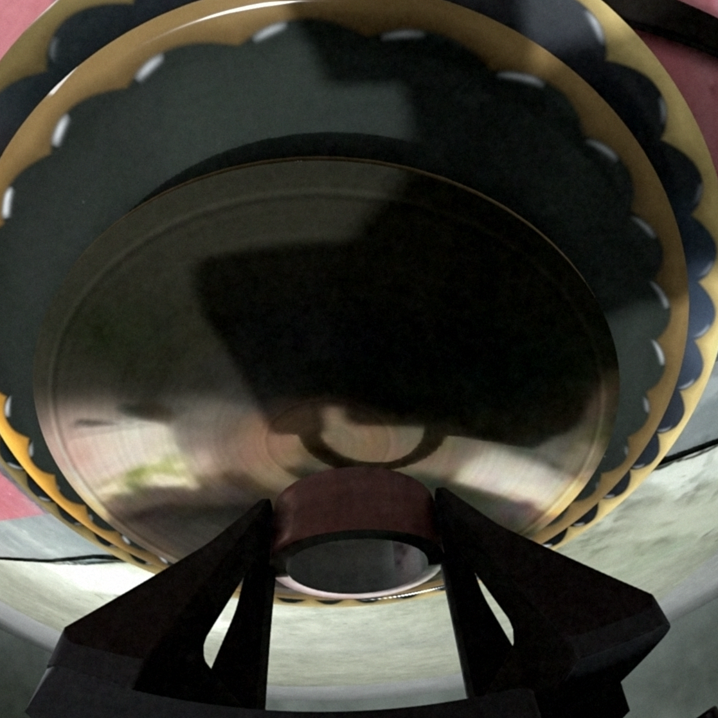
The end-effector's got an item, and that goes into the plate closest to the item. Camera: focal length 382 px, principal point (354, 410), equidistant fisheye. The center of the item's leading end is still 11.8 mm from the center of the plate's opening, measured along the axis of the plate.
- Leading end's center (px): (354, 516)
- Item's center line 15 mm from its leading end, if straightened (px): (356, 558)
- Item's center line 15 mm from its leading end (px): (356, 557)
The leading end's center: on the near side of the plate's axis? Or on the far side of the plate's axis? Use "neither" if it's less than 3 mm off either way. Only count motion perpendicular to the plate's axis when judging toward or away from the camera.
Near side
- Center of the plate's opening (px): (324, 501)
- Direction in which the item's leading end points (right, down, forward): [-0.04, -0.68, 0.73]
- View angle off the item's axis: 59°
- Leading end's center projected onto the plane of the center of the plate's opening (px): (353, 486)
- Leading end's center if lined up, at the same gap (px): (324, 530)
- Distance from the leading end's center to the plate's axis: 14 mm
